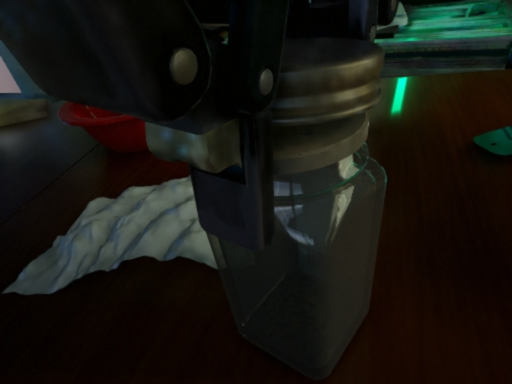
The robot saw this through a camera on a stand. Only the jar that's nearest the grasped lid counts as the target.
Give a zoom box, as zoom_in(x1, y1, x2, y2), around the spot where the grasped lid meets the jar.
zoom_in(150, 0, 460, 310)
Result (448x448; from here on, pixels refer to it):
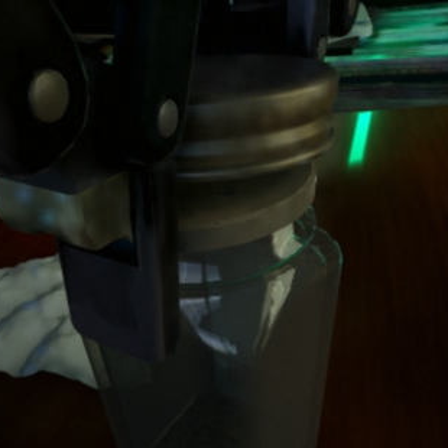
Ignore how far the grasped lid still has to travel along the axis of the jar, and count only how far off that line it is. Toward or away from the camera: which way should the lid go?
Toward the camera
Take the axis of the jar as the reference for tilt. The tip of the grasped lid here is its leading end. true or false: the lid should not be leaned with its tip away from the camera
false
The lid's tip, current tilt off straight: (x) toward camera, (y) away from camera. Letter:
x
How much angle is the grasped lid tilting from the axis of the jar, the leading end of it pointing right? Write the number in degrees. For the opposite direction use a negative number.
-5
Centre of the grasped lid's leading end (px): [200, 140]
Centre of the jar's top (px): [196, 173]
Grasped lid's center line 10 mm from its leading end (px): [198, 84]
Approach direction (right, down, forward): [0.15, 0.80, 0.58]
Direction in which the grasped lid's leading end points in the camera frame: [0.07, 0.85, 0.53]
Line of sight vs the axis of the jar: 66°
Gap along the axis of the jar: 4.9 mm
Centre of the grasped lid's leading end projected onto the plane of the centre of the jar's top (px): [202, 164]
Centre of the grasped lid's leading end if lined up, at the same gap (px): [194, 148]
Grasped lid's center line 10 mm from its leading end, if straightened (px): [194, 85]
